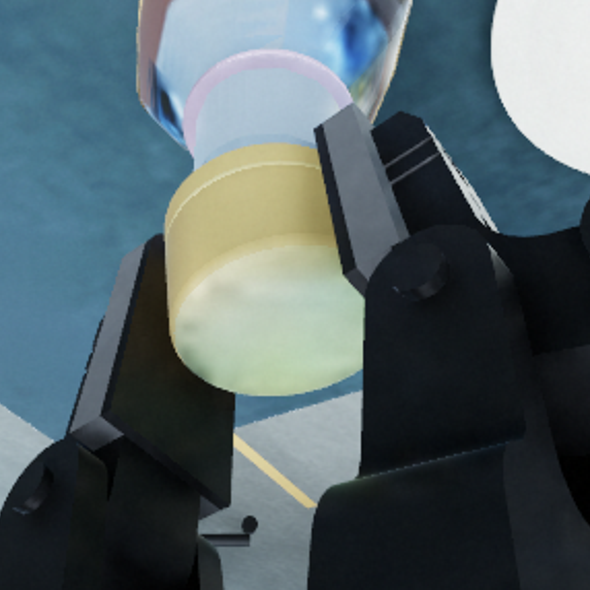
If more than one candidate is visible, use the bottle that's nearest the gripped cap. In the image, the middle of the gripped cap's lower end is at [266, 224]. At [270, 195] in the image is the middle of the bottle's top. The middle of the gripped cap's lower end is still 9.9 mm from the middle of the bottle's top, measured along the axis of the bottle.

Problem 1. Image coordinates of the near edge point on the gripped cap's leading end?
[266, 141]
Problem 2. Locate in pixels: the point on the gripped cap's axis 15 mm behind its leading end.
[280, 296]
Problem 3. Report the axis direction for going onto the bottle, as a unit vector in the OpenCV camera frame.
[0.03, -0.62, 0.78]
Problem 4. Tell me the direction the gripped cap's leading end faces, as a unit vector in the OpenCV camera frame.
[-0.10, -0.59, 0.80]
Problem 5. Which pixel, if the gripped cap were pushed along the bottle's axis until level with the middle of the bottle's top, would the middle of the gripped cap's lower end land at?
[266, 184]
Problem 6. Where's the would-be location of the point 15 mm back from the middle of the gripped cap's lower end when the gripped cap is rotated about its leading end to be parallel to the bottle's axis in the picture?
[265, 299]
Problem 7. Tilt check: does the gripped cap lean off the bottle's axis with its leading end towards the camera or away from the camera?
Away
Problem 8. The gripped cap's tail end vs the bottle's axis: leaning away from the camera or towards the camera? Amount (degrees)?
1.9° towards
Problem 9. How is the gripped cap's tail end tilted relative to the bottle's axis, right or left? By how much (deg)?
7.8° right
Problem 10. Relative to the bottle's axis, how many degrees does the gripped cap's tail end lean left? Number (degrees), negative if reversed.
-7.8
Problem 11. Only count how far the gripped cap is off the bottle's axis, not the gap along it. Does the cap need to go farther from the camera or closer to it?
Farther from the camera, by 2.6 mm.
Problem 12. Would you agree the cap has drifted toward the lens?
Yes
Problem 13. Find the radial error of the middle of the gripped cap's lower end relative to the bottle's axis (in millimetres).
2.7
